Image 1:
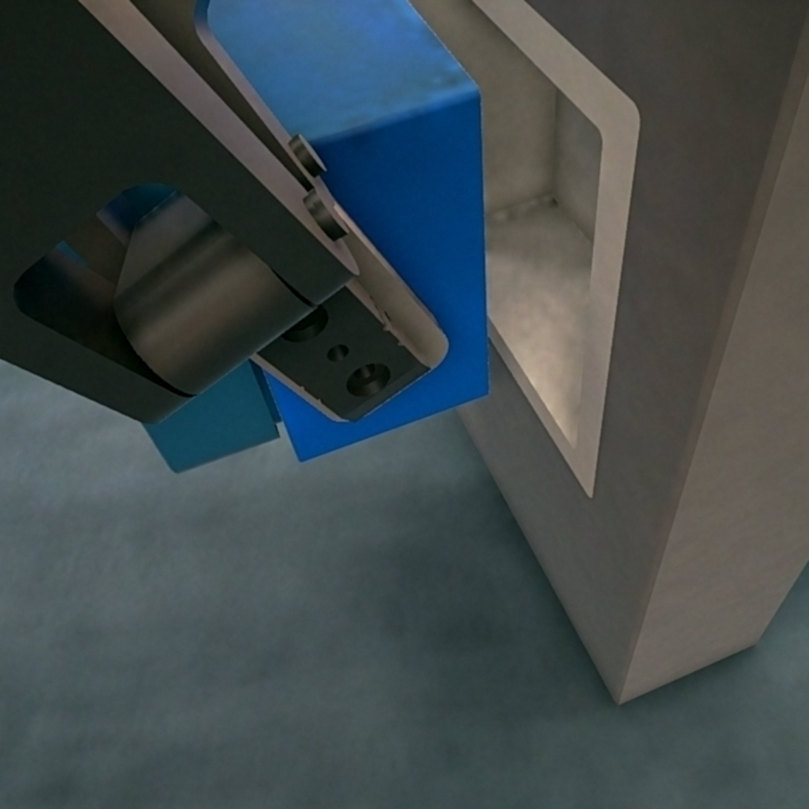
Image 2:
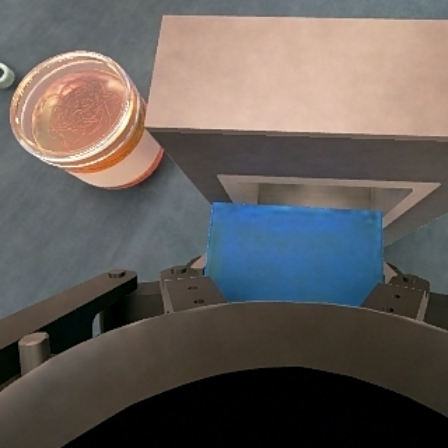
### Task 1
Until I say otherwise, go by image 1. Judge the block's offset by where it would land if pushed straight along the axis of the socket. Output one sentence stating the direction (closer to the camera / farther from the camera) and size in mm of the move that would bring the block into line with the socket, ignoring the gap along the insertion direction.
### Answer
Move it 5.6 mm closer to the camera.
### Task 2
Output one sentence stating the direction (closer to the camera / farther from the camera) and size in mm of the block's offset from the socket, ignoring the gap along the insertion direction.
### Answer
The block is 5.6 mm farther from the camera.
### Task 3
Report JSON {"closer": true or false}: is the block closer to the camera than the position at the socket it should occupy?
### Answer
{"closer": false}
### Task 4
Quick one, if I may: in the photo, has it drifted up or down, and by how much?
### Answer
Up, 10.5 mm
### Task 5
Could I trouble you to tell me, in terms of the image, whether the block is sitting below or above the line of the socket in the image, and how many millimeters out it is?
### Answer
Above, 10.5 mm
